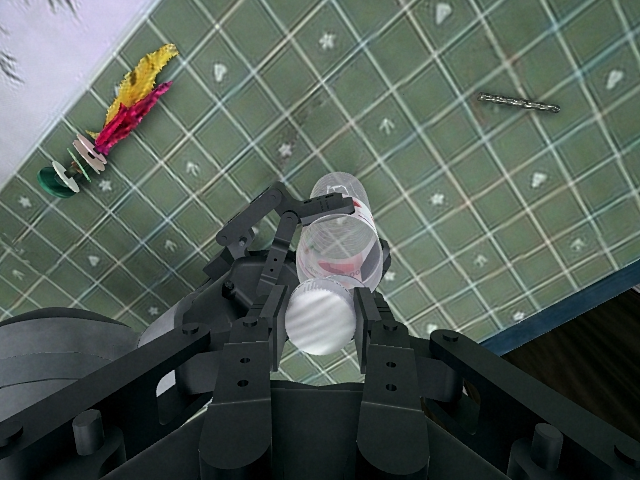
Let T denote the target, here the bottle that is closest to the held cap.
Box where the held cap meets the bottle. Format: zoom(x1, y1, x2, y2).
zoom(230, 200, 400, 370)
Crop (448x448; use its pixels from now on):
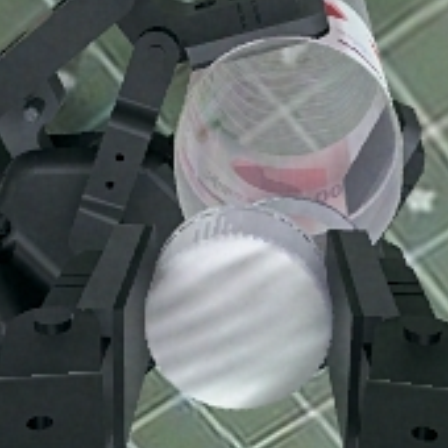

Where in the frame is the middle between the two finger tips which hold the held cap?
x=239, y=292

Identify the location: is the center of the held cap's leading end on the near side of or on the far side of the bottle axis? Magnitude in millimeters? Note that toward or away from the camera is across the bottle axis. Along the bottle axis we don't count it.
near side, 11 mm

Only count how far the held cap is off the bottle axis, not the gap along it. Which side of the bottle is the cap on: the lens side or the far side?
the lens side

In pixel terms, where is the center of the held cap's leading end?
x=240, y=286

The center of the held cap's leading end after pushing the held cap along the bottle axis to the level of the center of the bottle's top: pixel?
x=245, y=221

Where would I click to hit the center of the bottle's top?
x=288, y=268

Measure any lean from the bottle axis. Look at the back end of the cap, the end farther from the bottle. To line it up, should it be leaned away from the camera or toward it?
Away

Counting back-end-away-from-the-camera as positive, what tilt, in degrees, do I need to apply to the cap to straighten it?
12 degrees

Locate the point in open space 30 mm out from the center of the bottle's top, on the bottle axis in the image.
x=290, y=365

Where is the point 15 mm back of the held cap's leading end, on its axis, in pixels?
x=238, y=323
